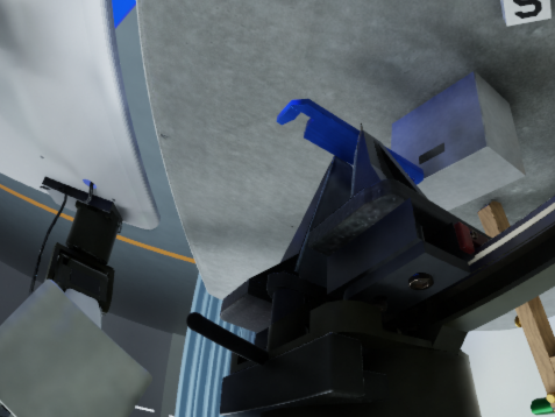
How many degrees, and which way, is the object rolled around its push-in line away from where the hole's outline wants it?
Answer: 12° counterclockwise.
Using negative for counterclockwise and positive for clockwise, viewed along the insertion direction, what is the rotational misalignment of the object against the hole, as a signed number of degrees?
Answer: -12°
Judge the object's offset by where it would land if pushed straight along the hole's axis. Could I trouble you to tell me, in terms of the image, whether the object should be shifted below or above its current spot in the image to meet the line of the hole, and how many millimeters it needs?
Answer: Above, 17 mm
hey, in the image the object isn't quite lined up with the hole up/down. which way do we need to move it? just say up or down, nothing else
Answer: up
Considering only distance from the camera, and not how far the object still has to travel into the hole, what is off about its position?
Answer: It is too close to the camera
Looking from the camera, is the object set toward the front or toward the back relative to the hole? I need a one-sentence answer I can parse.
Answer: It is set toward the front.
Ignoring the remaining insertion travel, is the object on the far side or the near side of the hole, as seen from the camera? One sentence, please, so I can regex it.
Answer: It is on the near side.
